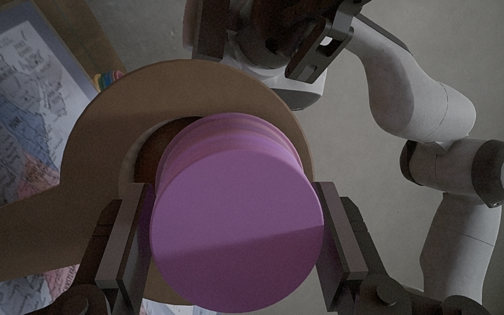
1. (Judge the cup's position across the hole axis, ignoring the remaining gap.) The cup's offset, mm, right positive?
18.0 mm
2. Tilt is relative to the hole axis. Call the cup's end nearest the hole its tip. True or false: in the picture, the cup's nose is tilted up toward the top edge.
True
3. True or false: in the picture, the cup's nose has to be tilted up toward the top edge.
False
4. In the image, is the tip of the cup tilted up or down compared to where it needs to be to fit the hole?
up
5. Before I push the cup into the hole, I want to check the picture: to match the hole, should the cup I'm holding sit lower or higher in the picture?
lower
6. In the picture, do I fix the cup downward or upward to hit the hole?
Fix it downward in the picture.
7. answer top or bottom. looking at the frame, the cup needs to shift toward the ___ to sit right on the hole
bottom
